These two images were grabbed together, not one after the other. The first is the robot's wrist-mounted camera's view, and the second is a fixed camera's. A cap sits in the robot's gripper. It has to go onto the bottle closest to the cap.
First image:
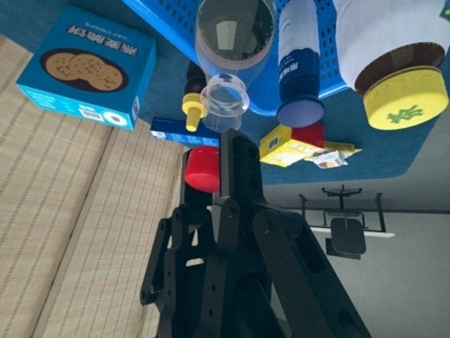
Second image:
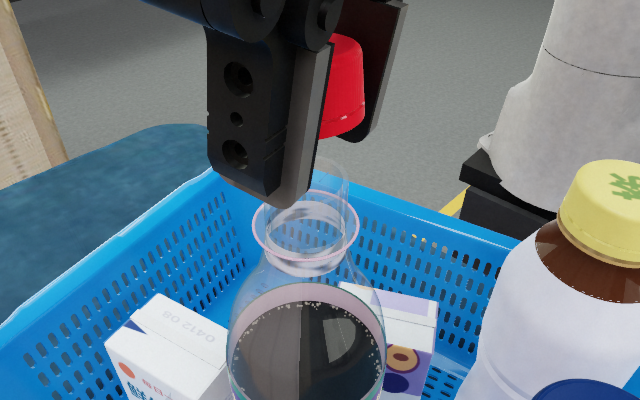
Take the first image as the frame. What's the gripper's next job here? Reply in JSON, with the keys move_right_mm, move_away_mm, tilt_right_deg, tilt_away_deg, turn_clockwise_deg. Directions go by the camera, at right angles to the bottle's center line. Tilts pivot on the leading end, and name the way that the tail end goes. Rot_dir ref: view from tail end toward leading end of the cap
{"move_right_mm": 1.4, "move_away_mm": -6.3, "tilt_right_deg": 3, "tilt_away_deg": 8, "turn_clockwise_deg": 0}
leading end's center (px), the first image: (213, 160)
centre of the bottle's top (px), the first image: (221, 122)
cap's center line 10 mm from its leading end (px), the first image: (210, 174)
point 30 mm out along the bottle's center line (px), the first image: (215, 166)
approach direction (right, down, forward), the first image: [0.12, -0.94, 0.33]
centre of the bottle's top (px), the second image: (305, 178)
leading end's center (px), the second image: (302, 116)
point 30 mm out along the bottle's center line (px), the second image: (304, 81)
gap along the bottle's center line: 24 mm
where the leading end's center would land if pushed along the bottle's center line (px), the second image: (303, 192)
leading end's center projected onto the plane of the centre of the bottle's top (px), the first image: (218, 127)
